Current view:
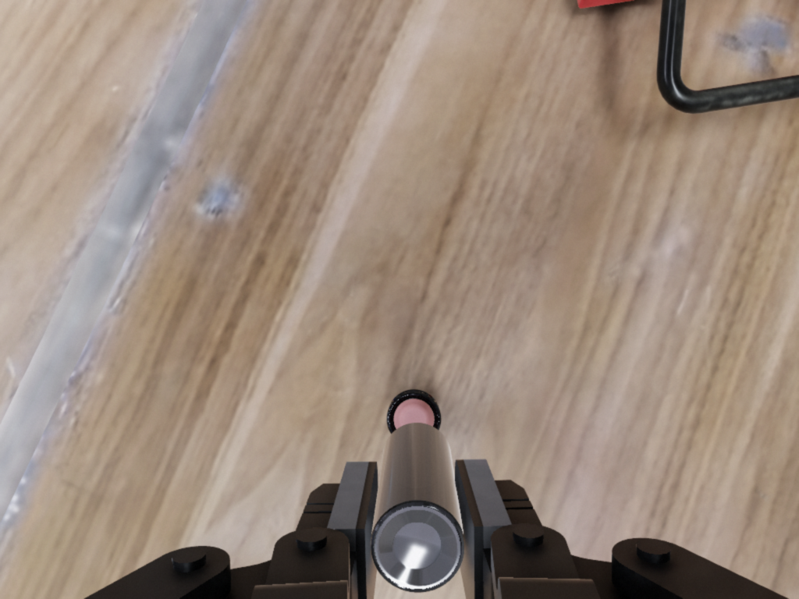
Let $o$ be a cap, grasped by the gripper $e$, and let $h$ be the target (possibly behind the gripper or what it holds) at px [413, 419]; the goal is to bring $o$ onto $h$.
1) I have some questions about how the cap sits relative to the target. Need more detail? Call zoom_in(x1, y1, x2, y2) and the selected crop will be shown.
zoom_in(360, 340, 550, 530)
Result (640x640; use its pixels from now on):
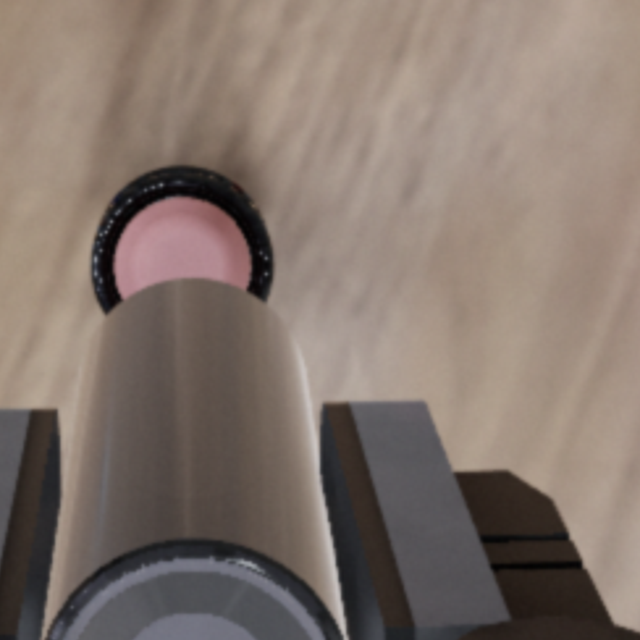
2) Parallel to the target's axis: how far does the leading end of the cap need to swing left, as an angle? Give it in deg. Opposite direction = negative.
0
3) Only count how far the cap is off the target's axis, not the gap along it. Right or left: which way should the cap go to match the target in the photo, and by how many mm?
Left, 0.8 mm
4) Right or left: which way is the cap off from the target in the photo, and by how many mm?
Right, 0.8 mm
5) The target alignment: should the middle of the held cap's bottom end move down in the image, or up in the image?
up
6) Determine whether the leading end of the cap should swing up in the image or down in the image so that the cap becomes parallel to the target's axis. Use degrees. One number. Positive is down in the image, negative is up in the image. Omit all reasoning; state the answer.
13
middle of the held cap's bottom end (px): (192, 390)
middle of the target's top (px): (182, 267)
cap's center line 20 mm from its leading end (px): (193, 476)
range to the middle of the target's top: 19.4 cm
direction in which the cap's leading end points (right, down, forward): [0.02, -0.08, 1.00]
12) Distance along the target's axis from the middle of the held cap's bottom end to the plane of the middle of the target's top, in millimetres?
Can't tell exactly from nearly end-on: about 0 to 12 mm. A look from the side would help.
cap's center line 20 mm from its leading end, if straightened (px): (193, 412)
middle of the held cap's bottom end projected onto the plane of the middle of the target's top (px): (192, 385)
